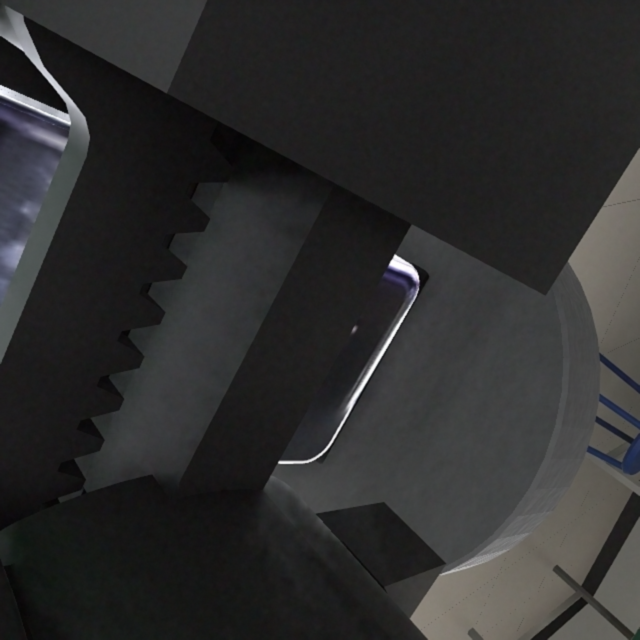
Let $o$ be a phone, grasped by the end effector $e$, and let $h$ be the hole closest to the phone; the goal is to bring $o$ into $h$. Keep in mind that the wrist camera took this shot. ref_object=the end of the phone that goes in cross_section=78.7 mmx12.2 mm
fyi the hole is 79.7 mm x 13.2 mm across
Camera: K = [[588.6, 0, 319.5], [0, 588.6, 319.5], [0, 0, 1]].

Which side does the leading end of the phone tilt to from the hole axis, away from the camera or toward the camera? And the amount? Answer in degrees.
0 deg

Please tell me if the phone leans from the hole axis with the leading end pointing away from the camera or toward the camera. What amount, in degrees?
0 deg

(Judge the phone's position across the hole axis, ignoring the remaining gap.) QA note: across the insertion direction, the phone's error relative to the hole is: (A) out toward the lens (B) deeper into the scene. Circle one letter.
A
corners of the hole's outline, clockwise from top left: (404, 257), (431, 274), (321, 466), (300, 443)
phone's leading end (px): (363, 365)
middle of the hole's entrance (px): (361, 364)
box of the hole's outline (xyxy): [300, 257, 431, 466]

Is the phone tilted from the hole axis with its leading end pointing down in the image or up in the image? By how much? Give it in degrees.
0 deg
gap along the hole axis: 1.9 mm
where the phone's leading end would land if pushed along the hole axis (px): (366, 365)
